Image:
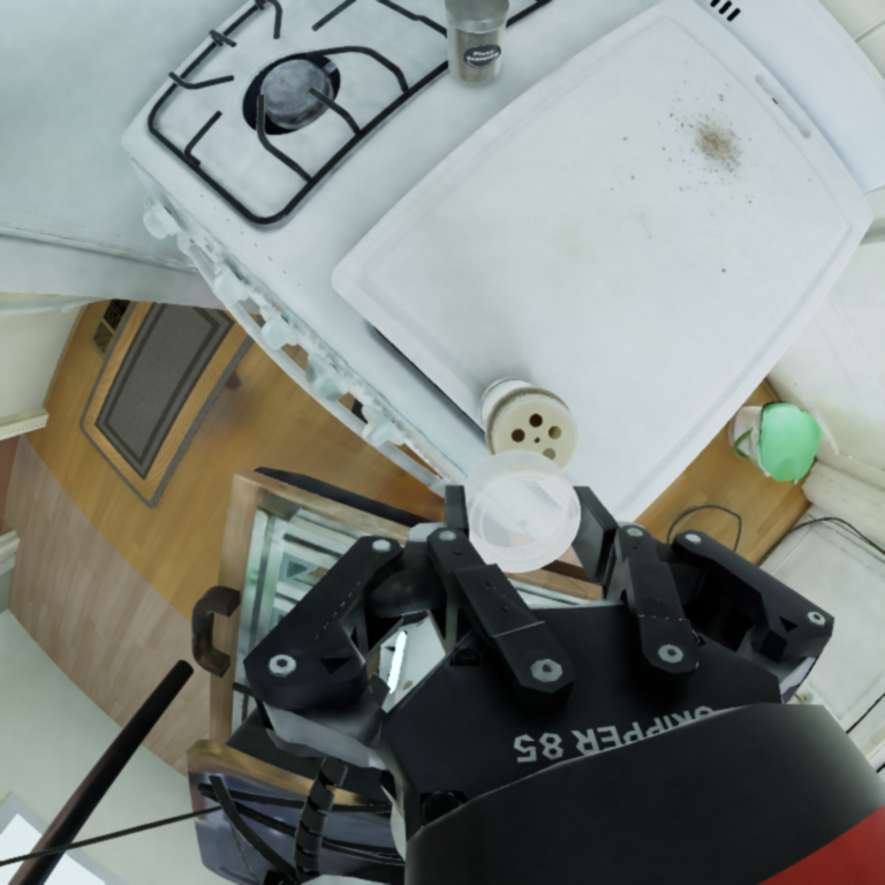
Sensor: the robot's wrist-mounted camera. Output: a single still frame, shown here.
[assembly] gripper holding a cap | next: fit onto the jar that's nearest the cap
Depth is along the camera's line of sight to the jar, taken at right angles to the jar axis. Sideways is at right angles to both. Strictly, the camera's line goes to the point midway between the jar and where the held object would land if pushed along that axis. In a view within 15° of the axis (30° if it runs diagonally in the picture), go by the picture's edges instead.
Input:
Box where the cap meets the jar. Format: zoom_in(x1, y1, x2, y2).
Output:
zoom_in(350, 310, 620, 580)
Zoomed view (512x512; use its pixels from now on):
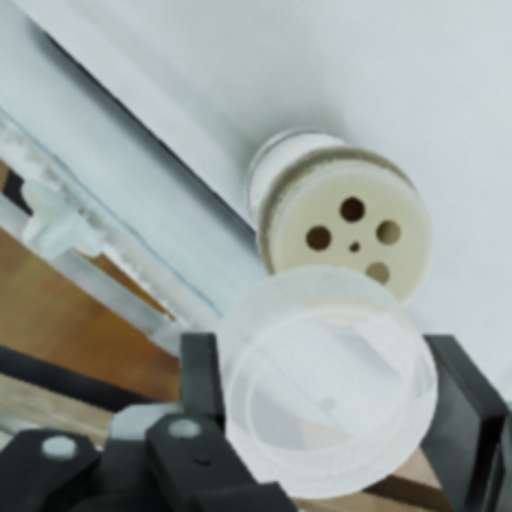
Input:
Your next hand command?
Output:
Swing the cap's back end 6° to the near side, pivoting on its leading end. Move the cap 20.6 mm right and 9.9 mm to the near side. Then push it straight on.
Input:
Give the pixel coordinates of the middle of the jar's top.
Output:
(354, 247)
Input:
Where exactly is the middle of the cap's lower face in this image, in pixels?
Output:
(313, 364)
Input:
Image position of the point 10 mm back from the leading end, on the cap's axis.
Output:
(321, 386)
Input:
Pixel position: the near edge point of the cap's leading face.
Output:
(263, 279)
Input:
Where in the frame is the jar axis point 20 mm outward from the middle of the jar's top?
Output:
(371, 267)
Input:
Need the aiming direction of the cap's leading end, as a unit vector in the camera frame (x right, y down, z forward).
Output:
[-0.01, -0.31, 0.95]
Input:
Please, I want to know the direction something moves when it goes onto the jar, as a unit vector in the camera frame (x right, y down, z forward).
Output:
[0.04, -0.21, 0.98]
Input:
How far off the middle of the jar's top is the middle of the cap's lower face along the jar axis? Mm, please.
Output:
28.1 mm
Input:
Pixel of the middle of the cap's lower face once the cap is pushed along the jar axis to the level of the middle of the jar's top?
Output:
(298, 324)
